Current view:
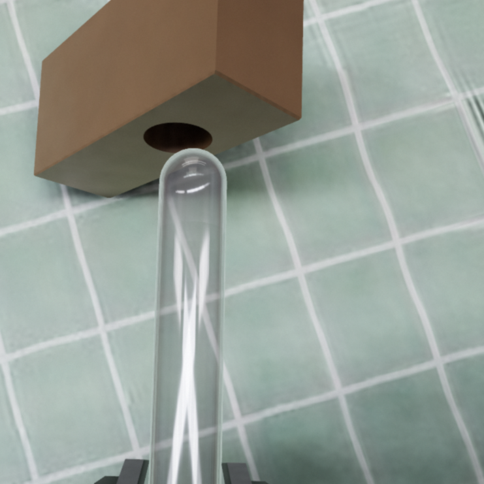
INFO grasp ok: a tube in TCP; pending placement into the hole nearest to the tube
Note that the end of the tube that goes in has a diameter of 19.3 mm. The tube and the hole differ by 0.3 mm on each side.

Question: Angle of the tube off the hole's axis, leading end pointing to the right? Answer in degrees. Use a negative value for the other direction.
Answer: -1

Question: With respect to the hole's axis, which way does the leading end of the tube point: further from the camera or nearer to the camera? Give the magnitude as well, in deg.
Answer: 2 deg further

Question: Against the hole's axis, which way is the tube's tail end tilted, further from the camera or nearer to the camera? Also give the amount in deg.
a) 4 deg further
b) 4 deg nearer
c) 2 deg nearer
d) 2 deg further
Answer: c
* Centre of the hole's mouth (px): (177, 138)
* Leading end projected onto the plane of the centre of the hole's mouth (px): (194, 139)
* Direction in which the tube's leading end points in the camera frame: [0.03, -0.99, 0.14]
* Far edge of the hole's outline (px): (177, 153)
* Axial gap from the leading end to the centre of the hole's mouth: 4 mm
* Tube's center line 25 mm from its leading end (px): (191, 235)
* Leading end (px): (193, 151)

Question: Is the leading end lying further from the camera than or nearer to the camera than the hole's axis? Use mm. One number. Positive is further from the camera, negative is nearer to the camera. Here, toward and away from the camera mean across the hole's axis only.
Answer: 0
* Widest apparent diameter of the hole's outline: 69 px
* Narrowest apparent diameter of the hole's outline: 31 px
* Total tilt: 2 deg
